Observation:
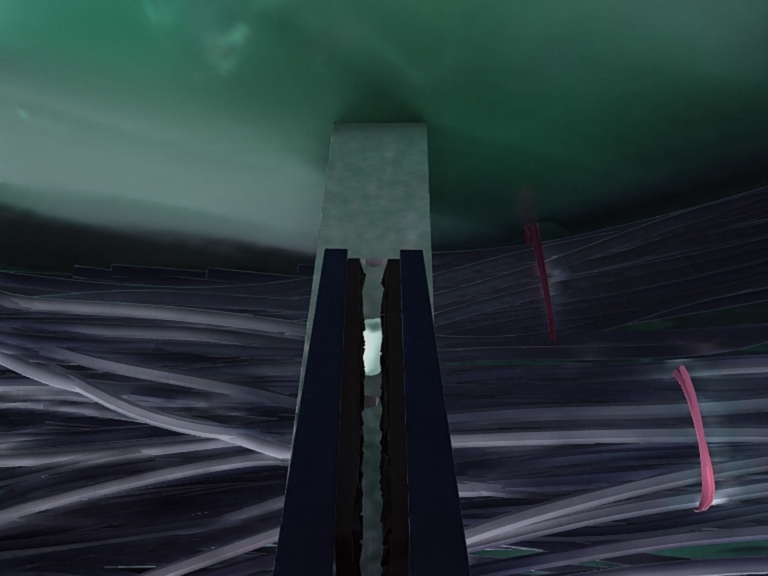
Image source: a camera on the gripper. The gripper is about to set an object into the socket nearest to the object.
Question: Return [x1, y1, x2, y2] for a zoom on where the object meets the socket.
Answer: [320, 300, 450, 430]
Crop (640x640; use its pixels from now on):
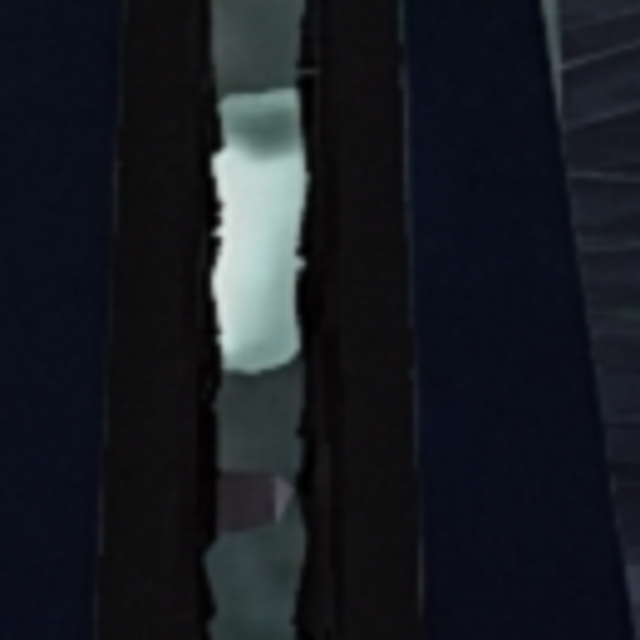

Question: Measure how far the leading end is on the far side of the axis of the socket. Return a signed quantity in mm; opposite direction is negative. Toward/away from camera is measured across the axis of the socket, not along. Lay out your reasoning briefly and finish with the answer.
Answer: Leading end at (250, 371), socket at (228, 502)
Gap along the axis ≈ 7.8 mm
Pushed straight in, it lands at (258, 504)
Its miss has a component of 4.3 px toward the camera
Scale that way ≈ 20.34 px/mm
Offset = 4.3 / 20.34 = 0.2 mm
Answer: -0.2

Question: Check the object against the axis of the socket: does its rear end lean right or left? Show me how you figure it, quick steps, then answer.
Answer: Leading end at (250, 371)
10 mm back along its center line: (257, 187)
If it were straight, that would be at (240, 186)
The difference has a component of 17.5 px right
At about 28.17 px/mm, that's 17.5 / 28.17 = 0.6 mm
Its rear end leans asin(0.6 / 10) = 3° that way, so its leading end points left
Answer: right
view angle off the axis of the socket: 39 deg
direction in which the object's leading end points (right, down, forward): [-0.04, 0.73, 0.68]
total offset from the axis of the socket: 1.1 mm
